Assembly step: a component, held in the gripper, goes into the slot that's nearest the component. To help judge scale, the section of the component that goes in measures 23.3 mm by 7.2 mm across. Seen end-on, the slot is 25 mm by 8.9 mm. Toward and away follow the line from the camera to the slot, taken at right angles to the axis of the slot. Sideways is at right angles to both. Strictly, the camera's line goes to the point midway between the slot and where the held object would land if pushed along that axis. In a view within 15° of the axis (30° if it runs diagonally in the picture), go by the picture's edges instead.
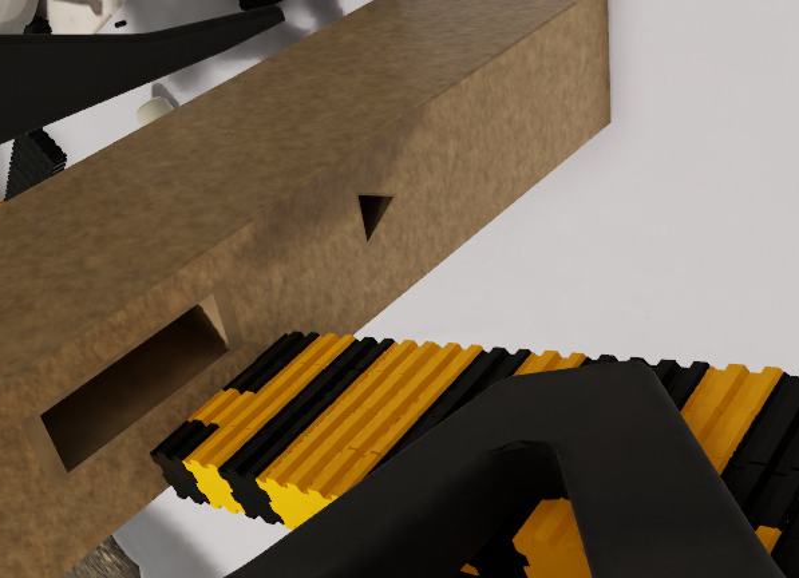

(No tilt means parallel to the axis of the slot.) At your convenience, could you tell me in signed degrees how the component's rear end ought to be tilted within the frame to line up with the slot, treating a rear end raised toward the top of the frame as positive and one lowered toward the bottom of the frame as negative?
-11°
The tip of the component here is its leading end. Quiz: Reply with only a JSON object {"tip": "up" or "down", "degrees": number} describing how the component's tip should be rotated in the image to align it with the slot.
{"tip": "up", "degrees": 11}
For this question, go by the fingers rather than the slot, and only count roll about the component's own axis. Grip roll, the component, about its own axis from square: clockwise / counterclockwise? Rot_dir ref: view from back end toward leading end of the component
Counterclockwise
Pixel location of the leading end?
(231,411)
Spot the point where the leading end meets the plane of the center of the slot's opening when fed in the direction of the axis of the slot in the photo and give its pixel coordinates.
(196,392)
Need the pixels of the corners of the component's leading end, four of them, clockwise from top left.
(147,451), (283,332), (305,376), (175,497)
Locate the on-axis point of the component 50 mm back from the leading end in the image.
(584,472)
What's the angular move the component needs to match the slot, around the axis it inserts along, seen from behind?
2 degrees clockwise
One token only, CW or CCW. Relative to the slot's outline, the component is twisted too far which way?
CCW
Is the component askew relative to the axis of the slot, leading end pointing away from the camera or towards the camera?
Away
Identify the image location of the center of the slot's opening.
(142,380)
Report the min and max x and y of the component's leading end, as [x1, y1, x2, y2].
[147, 332, 305, 497]
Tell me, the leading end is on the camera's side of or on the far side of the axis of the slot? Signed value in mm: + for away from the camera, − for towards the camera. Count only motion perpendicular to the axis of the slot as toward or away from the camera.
8.7
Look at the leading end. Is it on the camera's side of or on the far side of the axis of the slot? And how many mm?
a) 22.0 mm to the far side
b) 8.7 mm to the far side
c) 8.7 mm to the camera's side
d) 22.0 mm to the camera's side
b
